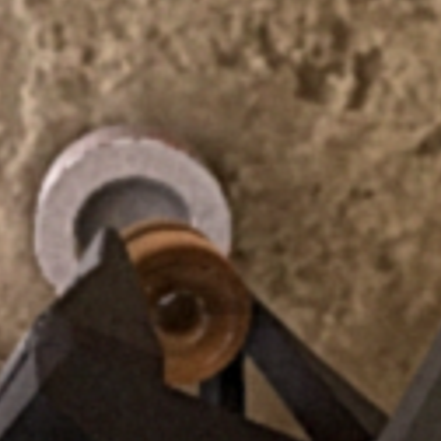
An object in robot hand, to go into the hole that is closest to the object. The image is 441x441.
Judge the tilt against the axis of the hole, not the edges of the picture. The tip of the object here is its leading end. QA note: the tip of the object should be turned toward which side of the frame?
Right

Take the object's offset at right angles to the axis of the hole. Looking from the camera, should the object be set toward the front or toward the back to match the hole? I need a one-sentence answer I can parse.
It should be set toward the front.

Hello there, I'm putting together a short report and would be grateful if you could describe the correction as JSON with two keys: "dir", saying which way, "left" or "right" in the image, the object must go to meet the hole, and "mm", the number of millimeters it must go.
{"dir": "left", "mm": 3.5}

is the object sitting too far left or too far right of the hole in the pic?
too far right
